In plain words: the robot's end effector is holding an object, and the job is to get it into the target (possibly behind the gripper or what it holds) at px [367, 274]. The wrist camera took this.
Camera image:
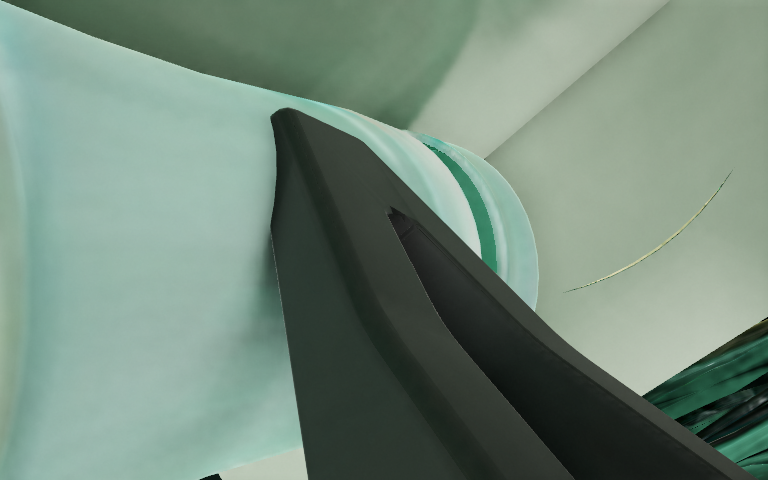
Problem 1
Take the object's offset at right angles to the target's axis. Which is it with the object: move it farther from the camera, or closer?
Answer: Move it farther from the camera, 2.3 mm.

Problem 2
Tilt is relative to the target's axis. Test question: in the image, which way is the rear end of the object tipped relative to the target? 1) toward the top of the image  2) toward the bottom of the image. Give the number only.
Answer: 2

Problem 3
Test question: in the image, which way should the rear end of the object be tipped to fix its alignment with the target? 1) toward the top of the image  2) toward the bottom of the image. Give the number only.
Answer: 1

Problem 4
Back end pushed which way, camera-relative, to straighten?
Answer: Away from the camera.

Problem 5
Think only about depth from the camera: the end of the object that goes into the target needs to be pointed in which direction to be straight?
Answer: Toward the camera
